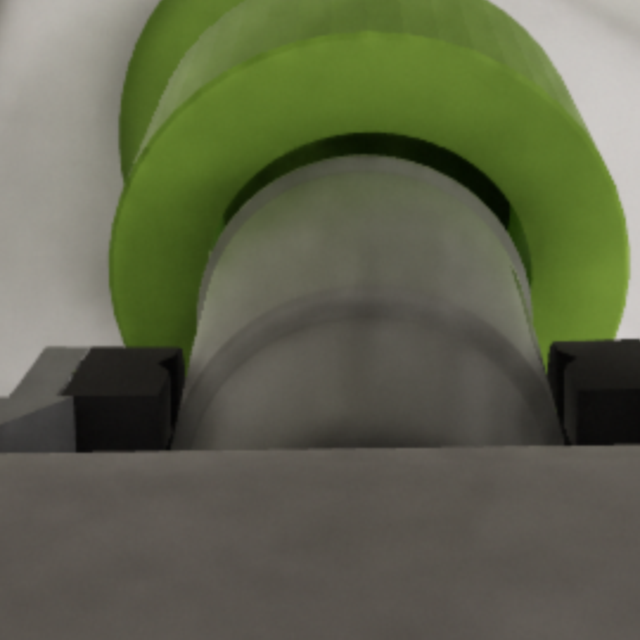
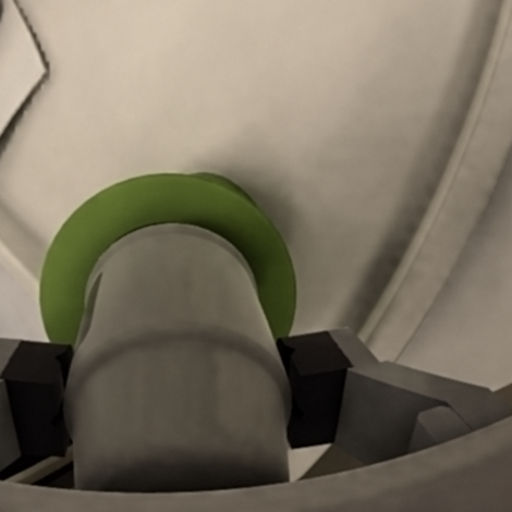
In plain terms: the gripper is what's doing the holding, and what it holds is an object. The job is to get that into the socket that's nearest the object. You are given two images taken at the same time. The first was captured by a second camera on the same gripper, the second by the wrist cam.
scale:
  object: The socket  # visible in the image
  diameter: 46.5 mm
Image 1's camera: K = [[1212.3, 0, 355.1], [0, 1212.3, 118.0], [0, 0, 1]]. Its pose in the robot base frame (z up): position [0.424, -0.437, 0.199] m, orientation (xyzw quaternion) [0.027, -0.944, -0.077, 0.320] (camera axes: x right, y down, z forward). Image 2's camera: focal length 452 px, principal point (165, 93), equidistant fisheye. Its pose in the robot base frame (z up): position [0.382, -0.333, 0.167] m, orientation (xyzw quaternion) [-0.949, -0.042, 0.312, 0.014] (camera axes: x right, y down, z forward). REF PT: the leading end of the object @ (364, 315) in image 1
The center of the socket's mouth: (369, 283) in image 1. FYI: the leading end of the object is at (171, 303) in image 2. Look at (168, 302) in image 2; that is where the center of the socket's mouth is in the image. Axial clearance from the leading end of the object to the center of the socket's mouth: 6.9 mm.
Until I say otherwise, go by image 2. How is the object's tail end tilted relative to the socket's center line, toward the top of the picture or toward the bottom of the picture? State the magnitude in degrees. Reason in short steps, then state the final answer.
Leading end at (171, 303)
50 mm back along its center line: (178, 419)
If it were straight, that would be at (175, 369)
The difference has a component of 52.6 px toward the bottom of the picture
At about 5.16 px/mm, that's 52.6 / 5.16 = 10.2 mm
Its tail end leans asin(10.2 / 50) = 12° that way, so its leading end points toward the top of the picture
Answer: 12 deg down

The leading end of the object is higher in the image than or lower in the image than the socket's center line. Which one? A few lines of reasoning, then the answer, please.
Leading end at (171, 303), socket at (168, 302)
Gap along the axis ≈ 6.9 mm
Pushed straight in, it lands at (171, 297)
Its miss has a component of 4.5 px toward the top of the picture
Scale that way ≈ 3.35 px/mm
Offset = 4.5 / 3.35 = 1.3 mm
Answer: higher
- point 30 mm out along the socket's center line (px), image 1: (374, 404)
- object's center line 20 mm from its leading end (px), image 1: (365, 368)
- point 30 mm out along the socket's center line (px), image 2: (169, 331)
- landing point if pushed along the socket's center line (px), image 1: (363, 291)

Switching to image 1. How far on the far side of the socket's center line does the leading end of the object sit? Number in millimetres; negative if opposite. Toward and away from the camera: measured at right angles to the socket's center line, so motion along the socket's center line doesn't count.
+1.3

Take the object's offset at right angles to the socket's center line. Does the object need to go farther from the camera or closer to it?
Closer to the camera, by 1.3 mm.
